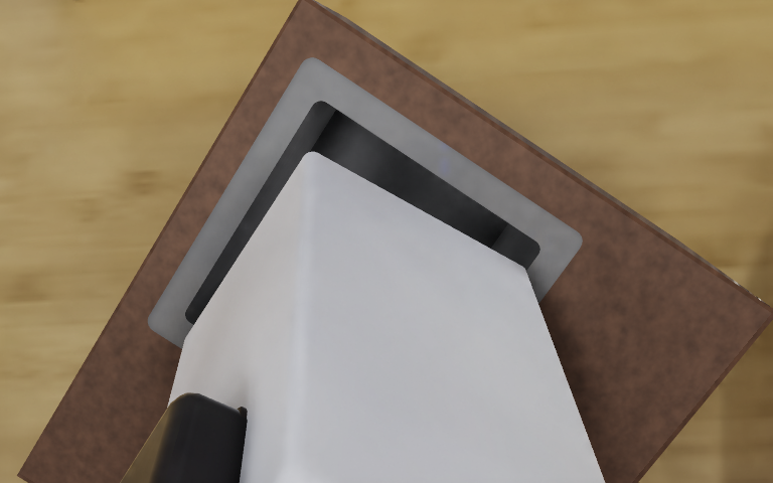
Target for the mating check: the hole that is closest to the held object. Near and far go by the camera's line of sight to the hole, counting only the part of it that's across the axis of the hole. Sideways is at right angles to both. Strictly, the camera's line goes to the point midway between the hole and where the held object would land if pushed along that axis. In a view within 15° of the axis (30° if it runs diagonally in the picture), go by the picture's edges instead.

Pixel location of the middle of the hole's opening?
(357, 283)

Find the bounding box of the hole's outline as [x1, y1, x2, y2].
[181, 96, 544, 452]

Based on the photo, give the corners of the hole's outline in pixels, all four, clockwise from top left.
(317, 96), (544, 246), (394, 452), (181, 317)

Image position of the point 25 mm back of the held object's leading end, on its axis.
(357, 440)

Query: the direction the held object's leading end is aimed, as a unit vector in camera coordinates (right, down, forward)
[-0.06, -0.53, 0.85]

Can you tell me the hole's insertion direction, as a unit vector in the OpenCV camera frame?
[0.07, -0.21, 0.97]

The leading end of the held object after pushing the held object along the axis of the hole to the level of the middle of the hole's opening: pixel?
(359, 286)

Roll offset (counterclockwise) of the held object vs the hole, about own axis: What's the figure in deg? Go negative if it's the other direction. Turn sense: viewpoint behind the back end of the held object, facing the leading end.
0

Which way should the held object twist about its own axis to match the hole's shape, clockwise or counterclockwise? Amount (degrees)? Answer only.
0 degrees

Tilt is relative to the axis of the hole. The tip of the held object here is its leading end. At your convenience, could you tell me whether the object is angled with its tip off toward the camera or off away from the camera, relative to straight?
Toward

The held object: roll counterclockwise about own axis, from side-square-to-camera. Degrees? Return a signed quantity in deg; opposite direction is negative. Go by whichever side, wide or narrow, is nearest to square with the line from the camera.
-34

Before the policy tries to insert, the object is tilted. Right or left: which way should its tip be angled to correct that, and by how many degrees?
Right, 14 degrees

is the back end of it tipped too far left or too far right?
right

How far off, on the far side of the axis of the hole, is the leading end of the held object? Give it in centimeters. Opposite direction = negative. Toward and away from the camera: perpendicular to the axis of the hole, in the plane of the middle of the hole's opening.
0.0

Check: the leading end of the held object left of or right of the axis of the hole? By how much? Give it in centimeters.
0.0 cm
